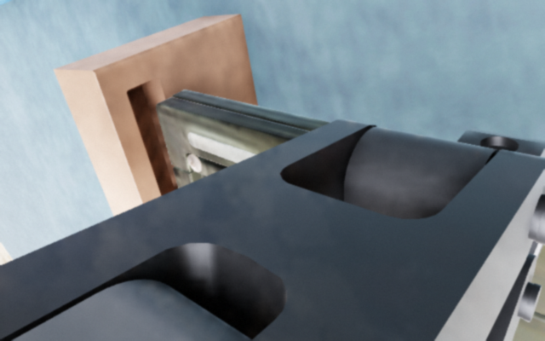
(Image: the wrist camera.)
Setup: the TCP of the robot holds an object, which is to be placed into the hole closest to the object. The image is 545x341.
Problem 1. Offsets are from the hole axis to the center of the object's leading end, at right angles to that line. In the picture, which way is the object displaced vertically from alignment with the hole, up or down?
Down

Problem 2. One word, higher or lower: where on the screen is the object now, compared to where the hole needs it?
lower

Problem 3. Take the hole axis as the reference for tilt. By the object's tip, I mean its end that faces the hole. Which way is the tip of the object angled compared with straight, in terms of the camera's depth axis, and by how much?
Away from the camera, 4°

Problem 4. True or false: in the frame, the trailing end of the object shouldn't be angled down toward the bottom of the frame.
True

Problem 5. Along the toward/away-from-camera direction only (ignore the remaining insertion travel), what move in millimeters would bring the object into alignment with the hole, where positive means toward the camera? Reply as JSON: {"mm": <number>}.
{"mm": 8}

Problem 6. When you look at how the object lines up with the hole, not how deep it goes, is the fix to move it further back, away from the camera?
No

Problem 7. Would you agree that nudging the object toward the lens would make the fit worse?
No
